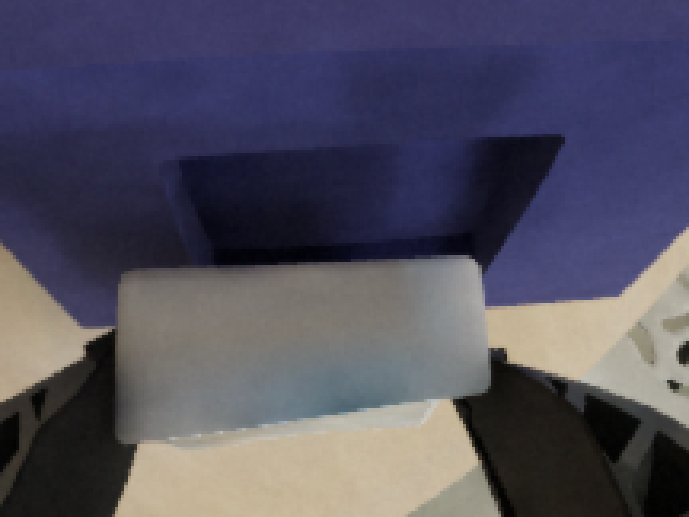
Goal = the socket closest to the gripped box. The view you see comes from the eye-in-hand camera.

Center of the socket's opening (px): [353, 236]
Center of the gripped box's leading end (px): [301, 308]
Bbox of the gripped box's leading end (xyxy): [111, 251, 480, 343]
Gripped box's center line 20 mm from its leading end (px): [305, 425]
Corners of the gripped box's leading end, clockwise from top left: [111, 264], [480, 251], [429, 335], [181, 343]
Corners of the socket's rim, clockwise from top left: [146, 154], [568, 133], [485, 287], [209, 303]
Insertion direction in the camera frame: [-0.06, -0.90, 0.44]
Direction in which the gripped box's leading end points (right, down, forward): [-0.04, -0.92, 0.38]

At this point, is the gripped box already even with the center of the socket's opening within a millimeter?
No
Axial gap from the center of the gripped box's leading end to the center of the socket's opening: 7.4 mm
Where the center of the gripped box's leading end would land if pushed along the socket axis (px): [299, 267]

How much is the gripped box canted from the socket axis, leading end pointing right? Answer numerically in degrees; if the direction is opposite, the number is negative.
1

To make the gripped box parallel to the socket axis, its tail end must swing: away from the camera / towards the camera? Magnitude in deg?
Towards, 4 degrees

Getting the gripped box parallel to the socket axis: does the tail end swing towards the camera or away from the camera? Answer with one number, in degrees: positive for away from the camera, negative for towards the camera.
-4

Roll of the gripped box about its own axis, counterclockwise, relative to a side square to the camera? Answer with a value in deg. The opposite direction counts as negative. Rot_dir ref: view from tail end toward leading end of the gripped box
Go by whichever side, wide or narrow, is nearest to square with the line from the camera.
1

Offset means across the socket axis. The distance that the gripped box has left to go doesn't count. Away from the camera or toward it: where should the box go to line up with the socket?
Toward it

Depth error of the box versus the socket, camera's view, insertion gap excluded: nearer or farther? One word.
farther

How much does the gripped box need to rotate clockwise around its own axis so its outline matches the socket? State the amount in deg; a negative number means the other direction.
0
